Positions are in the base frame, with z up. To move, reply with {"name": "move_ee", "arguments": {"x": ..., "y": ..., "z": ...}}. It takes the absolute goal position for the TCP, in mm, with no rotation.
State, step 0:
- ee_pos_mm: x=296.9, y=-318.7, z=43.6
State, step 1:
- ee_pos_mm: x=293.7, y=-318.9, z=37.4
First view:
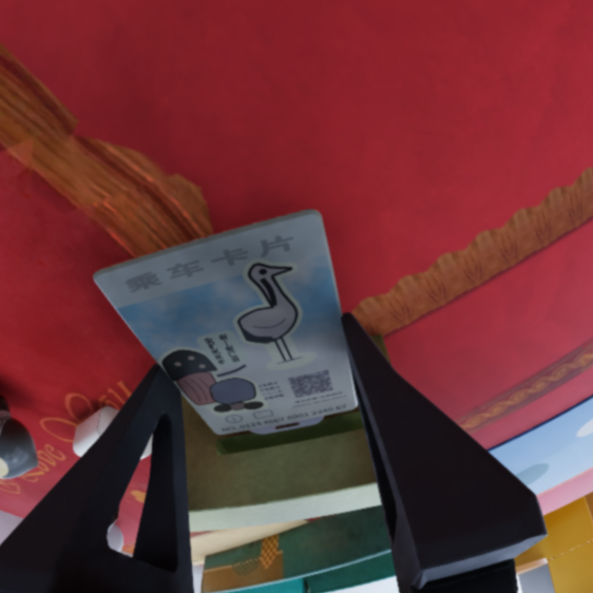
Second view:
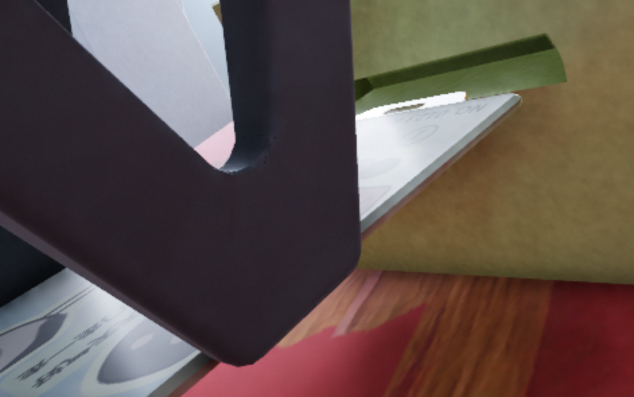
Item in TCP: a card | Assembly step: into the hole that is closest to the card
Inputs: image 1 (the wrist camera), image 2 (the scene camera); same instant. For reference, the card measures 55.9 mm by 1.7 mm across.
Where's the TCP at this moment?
x=293.7, y=-318.9, z=37.4
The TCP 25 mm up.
{"name": "move_ee", "arguments": {"x": 293.7, "y": -318.9, "z": 62.4}}
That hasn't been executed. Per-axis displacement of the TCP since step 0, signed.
x=-3.2, y=-0.2, z=-6.2
